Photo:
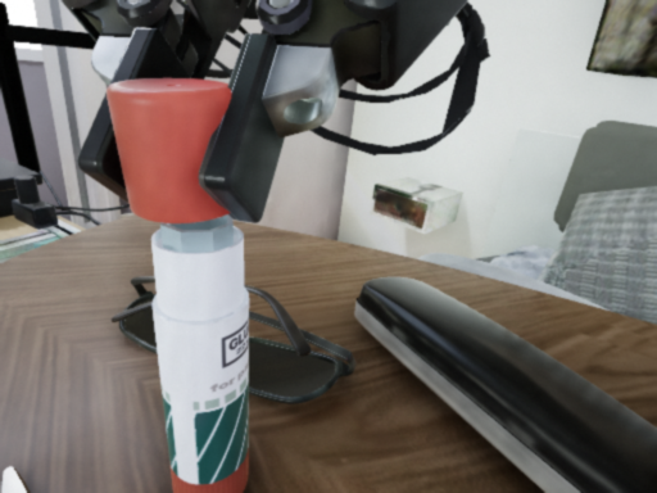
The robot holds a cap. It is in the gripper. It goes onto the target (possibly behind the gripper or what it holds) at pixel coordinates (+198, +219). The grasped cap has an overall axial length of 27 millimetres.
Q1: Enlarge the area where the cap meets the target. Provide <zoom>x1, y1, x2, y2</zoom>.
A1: <zoom>20, 20, 300, 300</zoom>
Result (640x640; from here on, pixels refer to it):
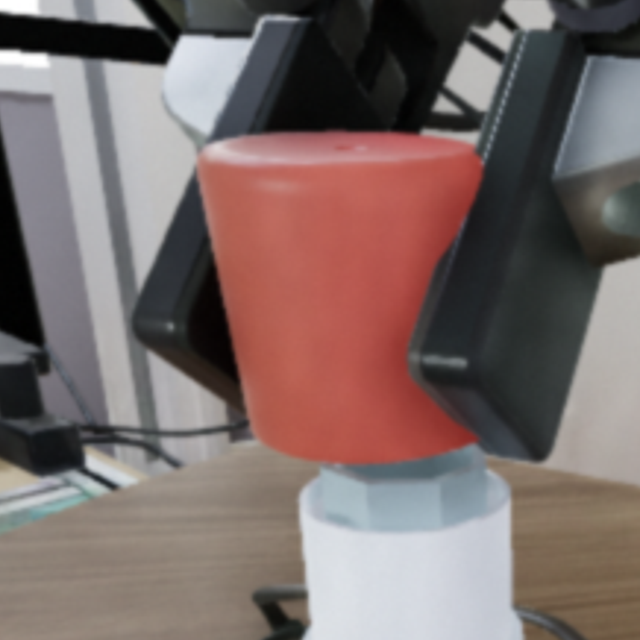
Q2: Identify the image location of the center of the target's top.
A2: (406, 454)
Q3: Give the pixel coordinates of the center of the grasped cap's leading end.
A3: (387, 412)
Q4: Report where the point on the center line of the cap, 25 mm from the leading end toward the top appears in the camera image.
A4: (352, 163)
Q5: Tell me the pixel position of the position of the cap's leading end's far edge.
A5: (385, 371)
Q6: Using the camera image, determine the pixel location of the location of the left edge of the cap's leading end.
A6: (251, 422)
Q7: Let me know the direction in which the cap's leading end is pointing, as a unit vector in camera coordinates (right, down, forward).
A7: [-0.04, 0.88, 0.48]
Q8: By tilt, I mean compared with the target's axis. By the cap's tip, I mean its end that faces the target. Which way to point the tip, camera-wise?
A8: Toward the camera.
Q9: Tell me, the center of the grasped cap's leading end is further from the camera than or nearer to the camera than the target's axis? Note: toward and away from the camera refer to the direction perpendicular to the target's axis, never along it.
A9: Nearer
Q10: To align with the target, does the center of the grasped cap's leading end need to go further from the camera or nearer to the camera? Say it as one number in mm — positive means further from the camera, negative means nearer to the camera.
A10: 4.3
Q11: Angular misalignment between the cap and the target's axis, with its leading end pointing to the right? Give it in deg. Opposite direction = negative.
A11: 4
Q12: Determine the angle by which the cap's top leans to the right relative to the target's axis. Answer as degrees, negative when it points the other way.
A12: -4
